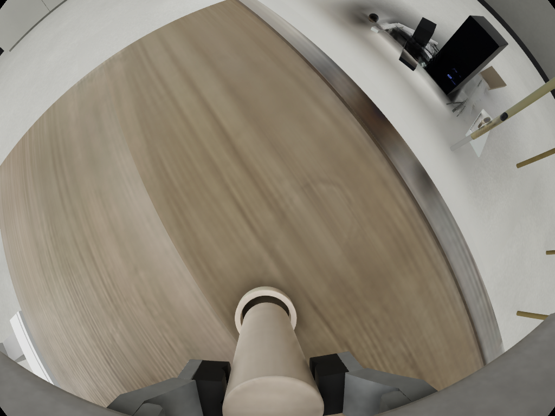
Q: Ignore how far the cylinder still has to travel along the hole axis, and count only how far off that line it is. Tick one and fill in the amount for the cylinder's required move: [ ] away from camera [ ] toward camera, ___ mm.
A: Toward camera, 2 mm
